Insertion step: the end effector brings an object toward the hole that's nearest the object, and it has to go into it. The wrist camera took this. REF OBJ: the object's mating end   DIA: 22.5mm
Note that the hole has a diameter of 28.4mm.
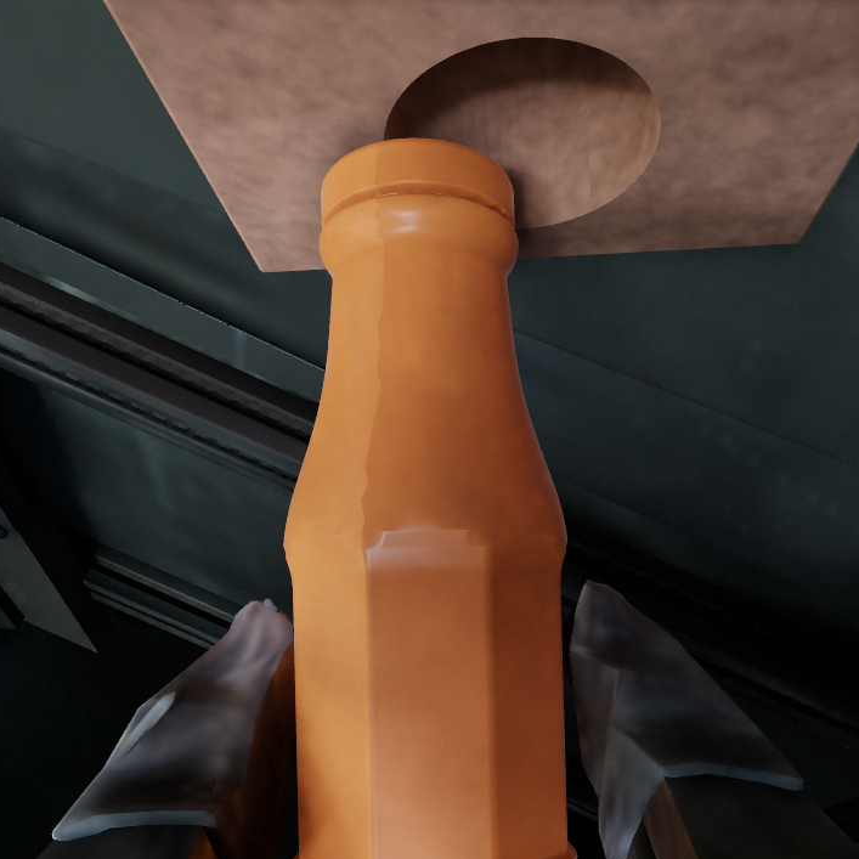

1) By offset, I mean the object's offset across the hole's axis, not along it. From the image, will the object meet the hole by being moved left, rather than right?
No
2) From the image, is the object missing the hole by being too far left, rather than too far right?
Yes
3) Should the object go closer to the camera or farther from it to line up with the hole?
Closer
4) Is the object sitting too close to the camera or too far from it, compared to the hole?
Too far
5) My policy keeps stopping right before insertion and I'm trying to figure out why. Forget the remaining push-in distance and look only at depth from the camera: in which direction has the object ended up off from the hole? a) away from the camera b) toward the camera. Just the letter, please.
a
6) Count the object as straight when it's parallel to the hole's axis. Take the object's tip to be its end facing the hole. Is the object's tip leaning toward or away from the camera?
It's leaning toward the camera.
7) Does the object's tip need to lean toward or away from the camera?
It needs to lean away from the camera.
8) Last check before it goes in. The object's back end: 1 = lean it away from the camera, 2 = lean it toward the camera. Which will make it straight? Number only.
2
